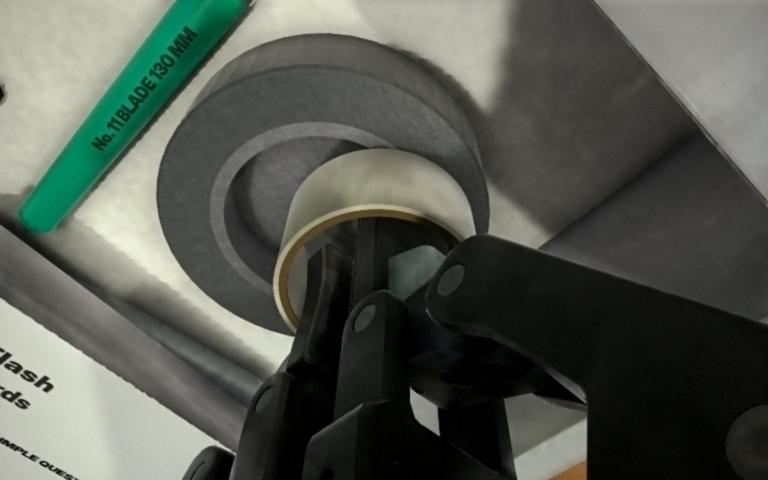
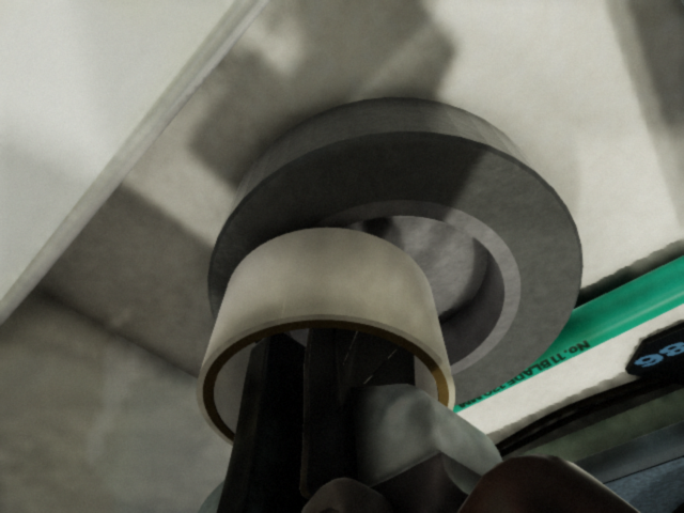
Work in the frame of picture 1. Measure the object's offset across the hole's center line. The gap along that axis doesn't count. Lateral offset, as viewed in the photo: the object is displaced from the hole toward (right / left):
Right
